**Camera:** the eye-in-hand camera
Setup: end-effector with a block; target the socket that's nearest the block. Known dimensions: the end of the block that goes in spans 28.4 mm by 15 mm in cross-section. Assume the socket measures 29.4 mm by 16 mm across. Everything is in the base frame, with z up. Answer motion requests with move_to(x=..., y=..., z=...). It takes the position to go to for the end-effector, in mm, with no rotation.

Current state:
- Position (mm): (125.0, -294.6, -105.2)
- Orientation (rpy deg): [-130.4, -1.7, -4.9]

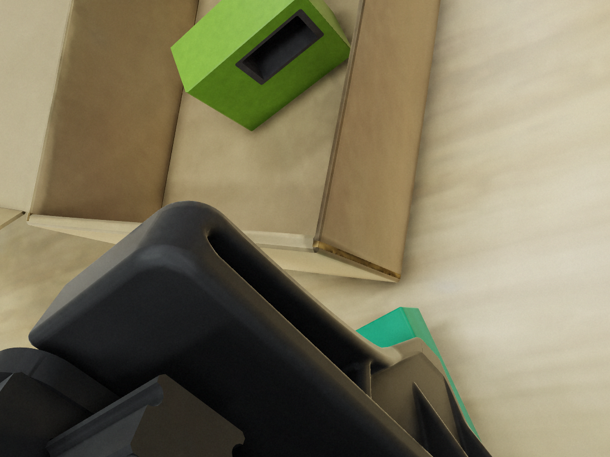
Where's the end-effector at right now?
(125.0, -294.6, -105.2)
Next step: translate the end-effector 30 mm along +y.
move_to(x=125.0, y=-264.6, z=-105.2)
